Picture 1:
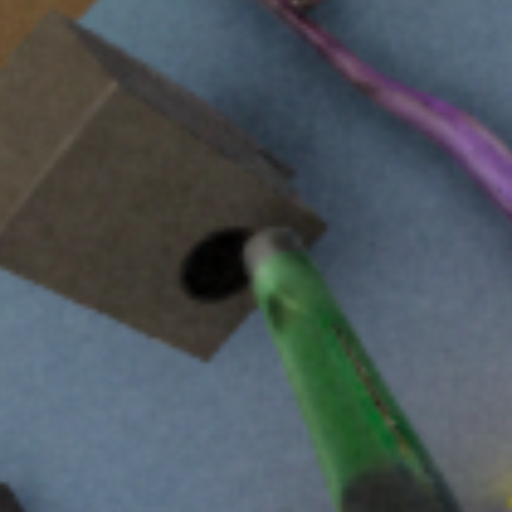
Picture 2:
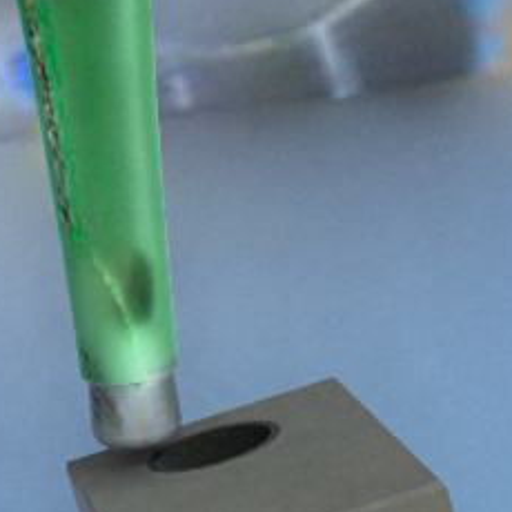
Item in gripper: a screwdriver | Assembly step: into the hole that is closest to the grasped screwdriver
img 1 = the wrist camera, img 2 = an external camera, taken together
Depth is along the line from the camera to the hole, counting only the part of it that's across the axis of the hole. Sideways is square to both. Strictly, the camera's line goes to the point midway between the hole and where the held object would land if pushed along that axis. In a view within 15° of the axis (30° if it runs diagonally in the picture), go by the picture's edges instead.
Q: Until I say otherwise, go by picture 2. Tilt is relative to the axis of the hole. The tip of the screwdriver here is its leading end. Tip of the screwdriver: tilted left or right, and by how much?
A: Left by 9°
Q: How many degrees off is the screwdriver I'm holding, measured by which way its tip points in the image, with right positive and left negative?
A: -9°
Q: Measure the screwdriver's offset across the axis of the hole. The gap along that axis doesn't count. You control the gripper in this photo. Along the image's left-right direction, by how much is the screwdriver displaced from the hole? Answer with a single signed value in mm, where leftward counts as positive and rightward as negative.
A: +7.5 mm
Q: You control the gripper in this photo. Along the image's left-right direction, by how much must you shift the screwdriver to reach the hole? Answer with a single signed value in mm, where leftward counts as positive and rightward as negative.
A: -7.5 mm
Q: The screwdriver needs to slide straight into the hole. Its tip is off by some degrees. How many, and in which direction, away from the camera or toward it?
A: 4 degrees, away from the camera.
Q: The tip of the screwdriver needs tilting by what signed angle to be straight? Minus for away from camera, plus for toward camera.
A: +4°
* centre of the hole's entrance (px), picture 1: (222, 265)
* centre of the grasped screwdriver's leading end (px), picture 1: (269, 245)
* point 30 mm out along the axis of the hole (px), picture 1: (313, 383)
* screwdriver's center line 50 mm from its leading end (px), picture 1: (387, 487)
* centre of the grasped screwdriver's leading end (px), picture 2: (138, 440)
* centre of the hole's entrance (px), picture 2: (213, 446)
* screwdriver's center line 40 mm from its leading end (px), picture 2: (92, 73)
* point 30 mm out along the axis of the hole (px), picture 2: (136, 178)
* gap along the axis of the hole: 2.5 mm
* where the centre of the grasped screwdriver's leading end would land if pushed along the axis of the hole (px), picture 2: (144, 462)
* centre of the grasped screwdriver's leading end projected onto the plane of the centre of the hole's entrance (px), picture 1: (261, 237)
